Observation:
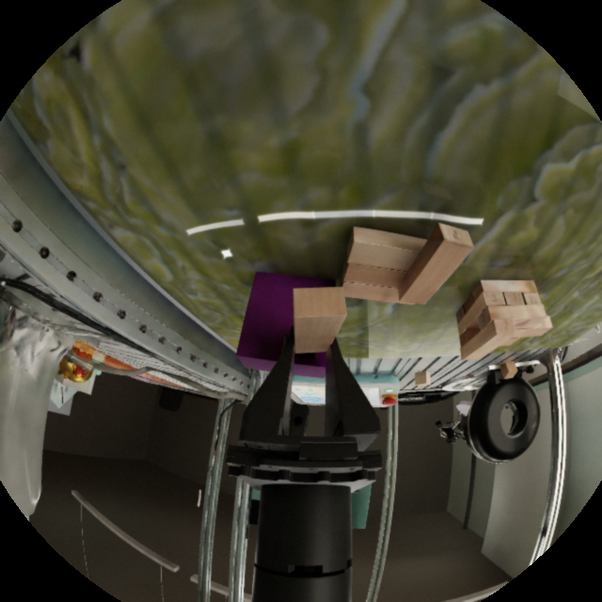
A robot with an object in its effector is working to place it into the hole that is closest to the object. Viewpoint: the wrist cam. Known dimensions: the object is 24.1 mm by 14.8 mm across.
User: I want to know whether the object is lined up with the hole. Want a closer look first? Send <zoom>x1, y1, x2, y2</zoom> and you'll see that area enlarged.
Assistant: <zoom>250, 270, 380, 400</zoom>
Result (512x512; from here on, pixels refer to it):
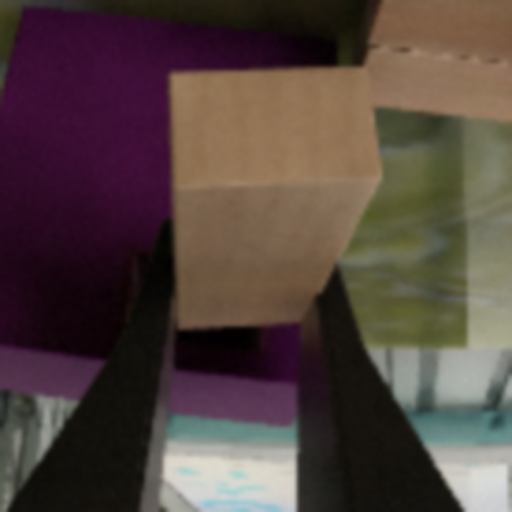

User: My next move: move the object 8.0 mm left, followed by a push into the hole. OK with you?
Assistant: Not yet. Swing the object's rear end 4° away from the camera, pivoting on its leading end. Turn it 10° clockwise, as seen from its rear end. Then make that move, and slide it straight in.

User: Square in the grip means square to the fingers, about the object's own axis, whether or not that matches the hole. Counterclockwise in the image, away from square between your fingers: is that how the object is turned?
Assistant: Yes

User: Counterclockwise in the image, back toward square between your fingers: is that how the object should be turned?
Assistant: No

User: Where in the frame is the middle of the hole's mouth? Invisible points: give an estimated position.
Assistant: [196, 300]

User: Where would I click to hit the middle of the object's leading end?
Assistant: [238, 288]

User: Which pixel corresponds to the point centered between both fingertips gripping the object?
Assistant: [245, 244]

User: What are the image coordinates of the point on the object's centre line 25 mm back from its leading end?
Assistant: [247, 250]

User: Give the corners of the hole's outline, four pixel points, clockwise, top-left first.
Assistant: [136, 252], [266, 267], [258, 350], [123, 333]

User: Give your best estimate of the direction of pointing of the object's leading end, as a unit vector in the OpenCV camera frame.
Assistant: [-0.02, 0.42, 0.91]

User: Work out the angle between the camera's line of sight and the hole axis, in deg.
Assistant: 18

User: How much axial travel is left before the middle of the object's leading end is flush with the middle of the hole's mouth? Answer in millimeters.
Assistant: 12.9 mm

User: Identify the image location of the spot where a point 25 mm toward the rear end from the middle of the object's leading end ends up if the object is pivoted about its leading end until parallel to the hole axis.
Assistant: [248, 240]

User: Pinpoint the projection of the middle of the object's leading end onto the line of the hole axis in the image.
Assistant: [197, 279]

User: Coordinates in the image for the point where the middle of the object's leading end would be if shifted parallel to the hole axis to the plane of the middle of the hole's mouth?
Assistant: [234, 309]
